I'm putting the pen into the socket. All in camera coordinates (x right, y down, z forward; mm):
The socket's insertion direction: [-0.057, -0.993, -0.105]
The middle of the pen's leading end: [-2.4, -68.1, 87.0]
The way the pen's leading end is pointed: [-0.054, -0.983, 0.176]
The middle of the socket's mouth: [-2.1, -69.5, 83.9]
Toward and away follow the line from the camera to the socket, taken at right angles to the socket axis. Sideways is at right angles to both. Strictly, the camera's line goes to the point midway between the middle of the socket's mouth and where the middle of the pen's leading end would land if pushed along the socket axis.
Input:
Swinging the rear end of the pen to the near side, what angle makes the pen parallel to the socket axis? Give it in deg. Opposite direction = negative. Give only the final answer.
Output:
-16

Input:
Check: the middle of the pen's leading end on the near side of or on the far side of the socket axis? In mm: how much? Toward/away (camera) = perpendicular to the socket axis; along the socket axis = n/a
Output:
2.9 mm to the far side

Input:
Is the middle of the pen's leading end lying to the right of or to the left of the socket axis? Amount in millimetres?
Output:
0.4 mm left
